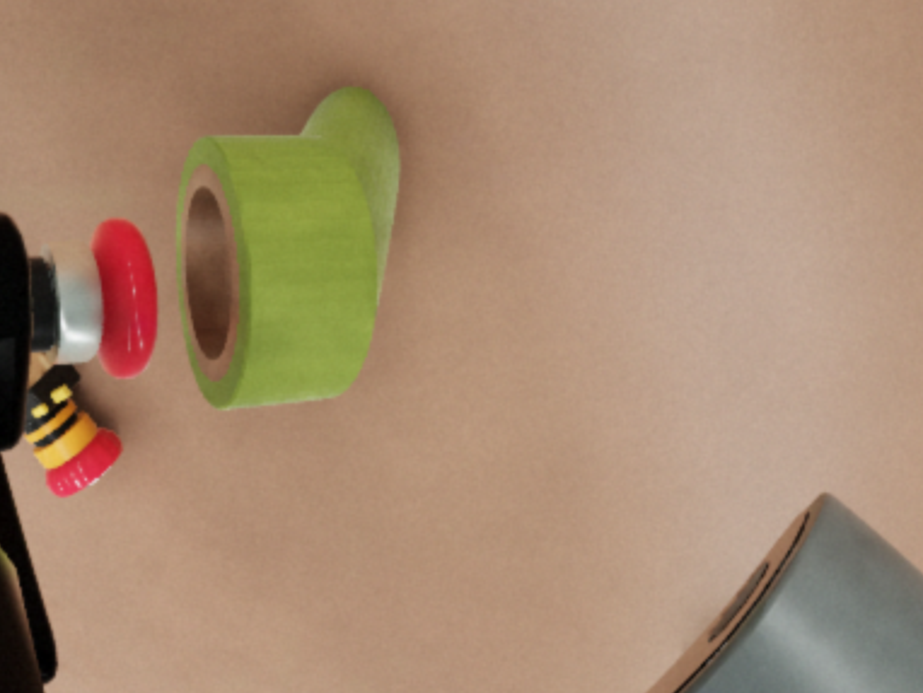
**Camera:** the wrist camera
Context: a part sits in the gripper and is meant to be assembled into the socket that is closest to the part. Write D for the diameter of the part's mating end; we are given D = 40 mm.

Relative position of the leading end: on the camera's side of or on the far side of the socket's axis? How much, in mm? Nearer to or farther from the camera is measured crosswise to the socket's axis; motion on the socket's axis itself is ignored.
Can't tell exactly from this view: probably between 1.0 mm to the camera's side and 9.0 mm to the far side. I'd look again from closer, or from another side.

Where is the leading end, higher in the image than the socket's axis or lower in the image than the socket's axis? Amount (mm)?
lower, 4.9 mm

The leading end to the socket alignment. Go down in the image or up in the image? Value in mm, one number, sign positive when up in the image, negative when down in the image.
+4.9

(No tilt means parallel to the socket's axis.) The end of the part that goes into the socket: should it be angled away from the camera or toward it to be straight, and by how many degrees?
Toward the camera, 9°

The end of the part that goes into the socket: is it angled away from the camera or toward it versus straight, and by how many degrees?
Away from the camera, 9°

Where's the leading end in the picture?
(137, 297)

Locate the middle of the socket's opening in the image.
(205, 273)

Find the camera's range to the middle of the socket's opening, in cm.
18.1 cm

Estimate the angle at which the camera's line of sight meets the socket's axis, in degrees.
75°

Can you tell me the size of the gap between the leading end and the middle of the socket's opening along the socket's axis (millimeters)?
17.1 mm

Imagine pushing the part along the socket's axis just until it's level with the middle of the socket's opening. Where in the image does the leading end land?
(204, 292)

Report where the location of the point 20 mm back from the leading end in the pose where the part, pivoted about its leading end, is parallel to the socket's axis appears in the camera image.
(58, 302)
